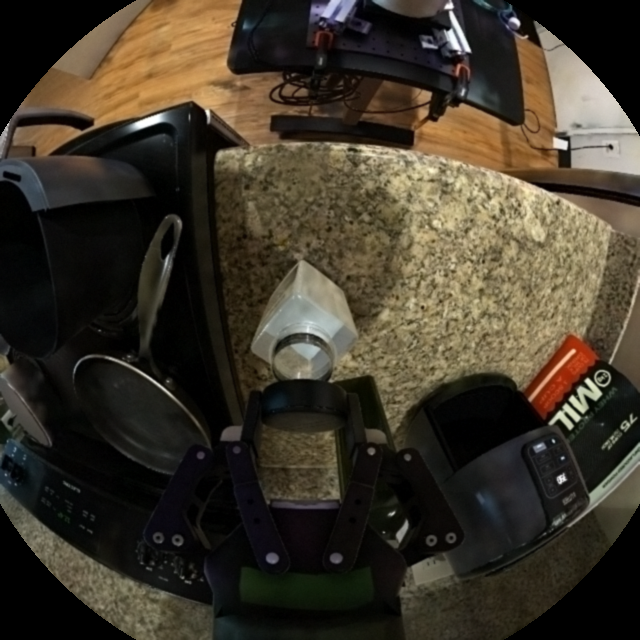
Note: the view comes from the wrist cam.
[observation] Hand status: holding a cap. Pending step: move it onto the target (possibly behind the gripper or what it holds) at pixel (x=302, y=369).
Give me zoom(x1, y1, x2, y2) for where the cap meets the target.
zoom(220, 330, 380, 490)
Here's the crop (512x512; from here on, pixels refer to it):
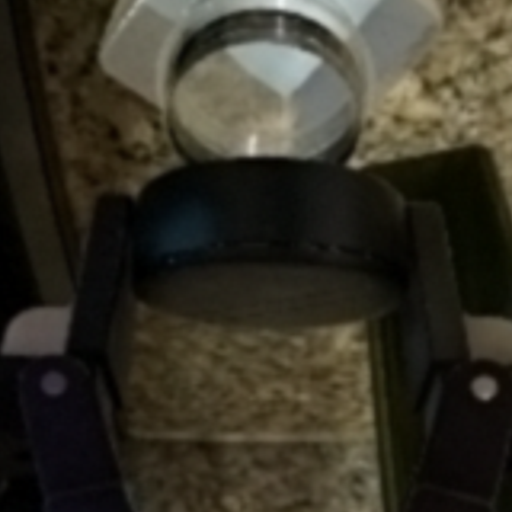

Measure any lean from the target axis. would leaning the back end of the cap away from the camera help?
no

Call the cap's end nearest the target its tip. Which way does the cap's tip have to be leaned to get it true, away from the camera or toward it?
Away

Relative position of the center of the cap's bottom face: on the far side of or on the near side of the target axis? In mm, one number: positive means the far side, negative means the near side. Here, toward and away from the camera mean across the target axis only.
-0.9
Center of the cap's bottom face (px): (270, 211)
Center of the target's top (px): (263, 125)
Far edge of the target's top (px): (261, 202)
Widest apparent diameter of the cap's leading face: 269 px
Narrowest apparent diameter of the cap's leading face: 97 px
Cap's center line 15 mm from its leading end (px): (269, 280)
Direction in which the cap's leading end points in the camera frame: [-0.01, -0.79, 0.62]
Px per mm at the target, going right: 4.3
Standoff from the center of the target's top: 30.6 mm
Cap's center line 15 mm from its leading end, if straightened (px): (268, 263)
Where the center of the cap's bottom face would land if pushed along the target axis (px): (272, 123)
